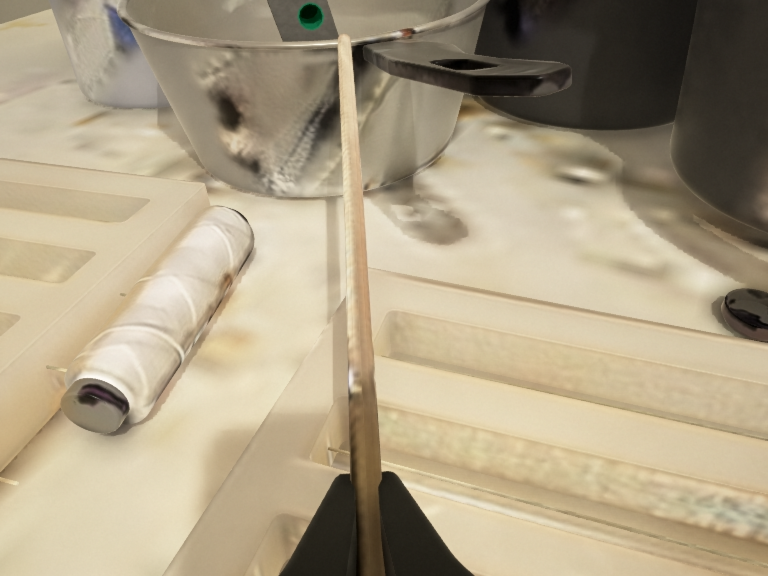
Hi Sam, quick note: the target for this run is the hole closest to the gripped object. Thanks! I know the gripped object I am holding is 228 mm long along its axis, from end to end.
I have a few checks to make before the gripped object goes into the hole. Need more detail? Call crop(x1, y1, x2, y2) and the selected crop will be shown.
crop(270, 0, 380, 110)
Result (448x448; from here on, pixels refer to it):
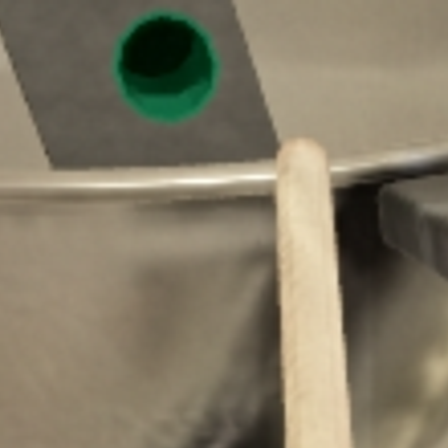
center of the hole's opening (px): (166, 67)
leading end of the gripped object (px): (301, 162)
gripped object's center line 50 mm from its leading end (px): (312, 382)
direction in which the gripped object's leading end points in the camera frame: [-0.06, -0.65, 0.75]
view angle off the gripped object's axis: 20 deg
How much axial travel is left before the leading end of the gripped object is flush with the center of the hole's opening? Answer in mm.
Unclear from nearly end-on: about 39 to 73 mm. A look from the side would help.
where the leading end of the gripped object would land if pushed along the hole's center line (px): (225, 19)
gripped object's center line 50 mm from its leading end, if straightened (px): (393, 333)
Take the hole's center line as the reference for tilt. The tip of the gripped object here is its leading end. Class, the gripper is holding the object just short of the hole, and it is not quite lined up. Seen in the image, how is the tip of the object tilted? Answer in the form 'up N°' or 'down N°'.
up 4°
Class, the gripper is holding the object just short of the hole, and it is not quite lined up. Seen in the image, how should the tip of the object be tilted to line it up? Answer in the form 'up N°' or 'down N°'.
down 4°
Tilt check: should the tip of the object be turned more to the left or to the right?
left
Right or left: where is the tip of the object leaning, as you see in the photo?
right
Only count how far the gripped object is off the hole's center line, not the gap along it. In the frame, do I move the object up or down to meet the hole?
down
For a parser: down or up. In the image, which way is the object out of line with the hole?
up
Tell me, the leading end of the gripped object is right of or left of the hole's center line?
right
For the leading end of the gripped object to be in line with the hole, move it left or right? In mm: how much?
left, 7.1 mm
